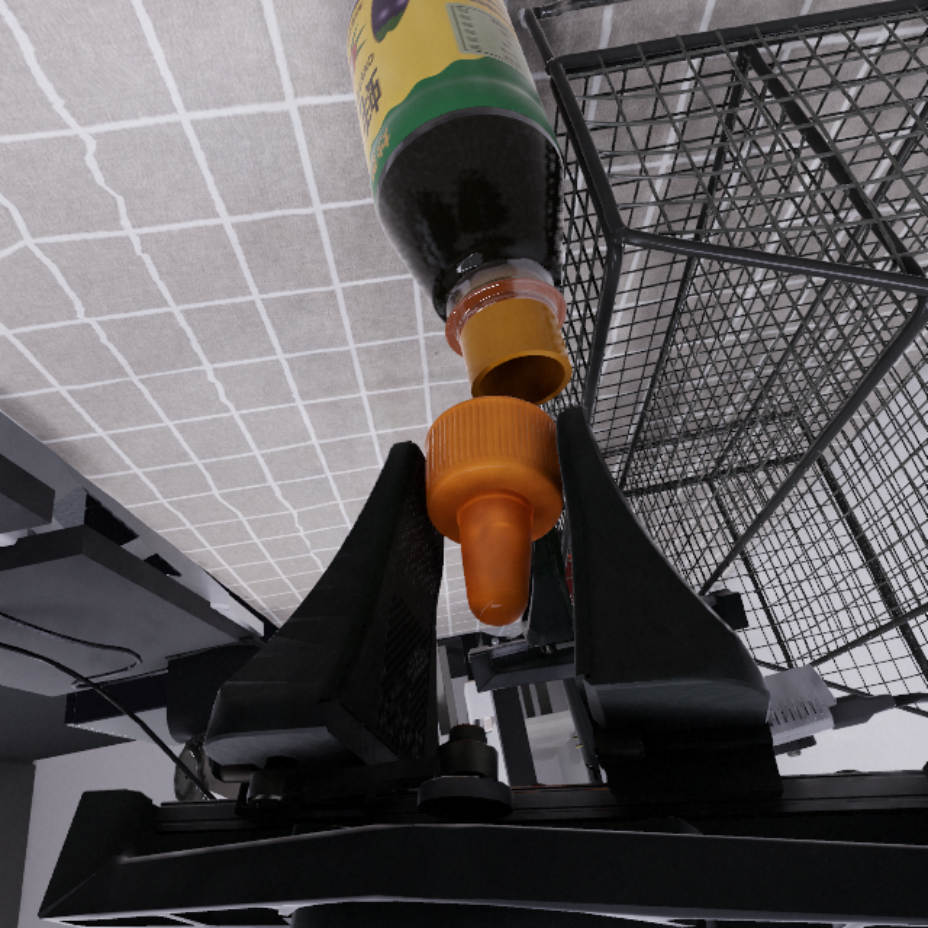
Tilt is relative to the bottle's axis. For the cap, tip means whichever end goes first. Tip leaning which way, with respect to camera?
Away from the camera.
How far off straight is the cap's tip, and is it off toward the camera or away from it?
17°, away from the camera
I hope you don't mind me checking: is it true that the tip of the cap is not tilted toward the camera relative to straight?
Yes
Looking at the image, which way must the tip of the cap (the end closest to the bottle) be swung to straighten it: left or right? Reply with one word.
left
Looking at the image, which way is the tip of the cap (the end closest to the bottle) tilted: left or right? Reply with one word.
right
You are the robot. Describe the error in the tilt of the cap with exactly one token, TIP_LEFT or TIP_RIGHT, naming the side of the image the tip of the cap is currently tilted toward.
TIP_RIGHT
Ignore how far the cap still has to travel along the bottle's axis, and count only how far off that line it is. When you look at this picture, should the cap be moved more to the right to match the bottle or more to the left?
right
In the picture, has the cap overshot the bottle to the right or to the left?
It has overshot to the left.
